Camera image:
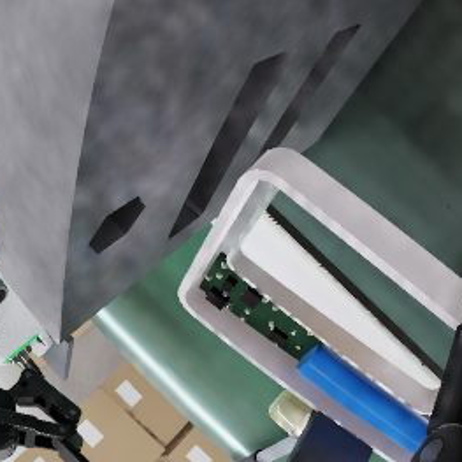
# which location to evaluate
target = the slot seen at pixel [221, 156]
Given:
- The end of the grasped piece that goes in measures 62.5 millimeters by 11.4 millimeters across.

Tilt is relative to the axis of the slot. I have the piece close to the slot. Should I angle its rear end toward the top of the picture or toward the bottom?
Bottom

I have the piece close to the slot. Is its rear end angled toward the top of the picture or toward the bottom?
Top

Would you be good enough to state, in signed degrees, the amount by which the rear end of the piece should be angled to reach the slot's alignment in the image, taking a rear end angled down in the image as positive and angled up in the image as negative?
+6°

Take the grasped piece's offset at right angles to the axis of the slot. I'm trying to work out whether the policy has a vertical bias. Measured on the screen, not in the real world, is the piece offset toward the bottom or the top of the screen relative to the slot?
Bottom

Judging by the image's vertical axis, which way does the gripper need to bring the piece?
Up

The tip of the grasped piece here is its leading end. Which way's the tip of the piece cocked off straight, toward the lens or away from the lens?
Toward
